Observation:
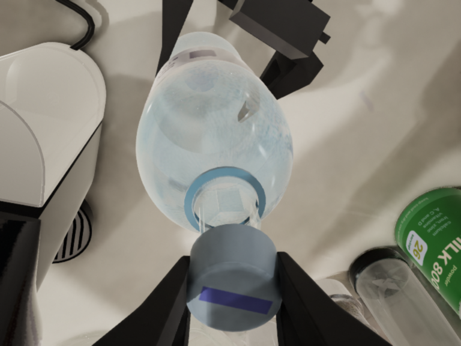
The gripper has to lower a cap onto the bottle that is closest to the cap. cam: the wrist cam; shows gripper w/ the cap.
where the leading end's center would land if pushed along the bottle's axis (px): (229, 238)
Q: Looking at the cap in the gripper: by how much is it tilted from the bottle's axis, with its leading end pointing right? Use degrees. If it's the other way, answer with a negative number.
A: 7
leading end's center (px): (233, 259)
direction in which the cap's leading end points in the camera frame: [0.01, -0.47, 0.88]
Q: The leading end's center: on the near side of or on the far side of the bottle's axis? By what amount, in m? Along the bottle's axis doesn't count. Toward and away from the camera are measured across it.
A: 0.0020 m to the far side
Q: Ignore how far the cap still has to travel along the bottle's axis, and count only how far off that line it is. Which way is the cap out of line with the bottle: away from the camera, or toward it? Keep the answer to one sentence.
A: It is out of line away from the camera.
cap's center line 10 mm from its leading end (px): (233, 282)
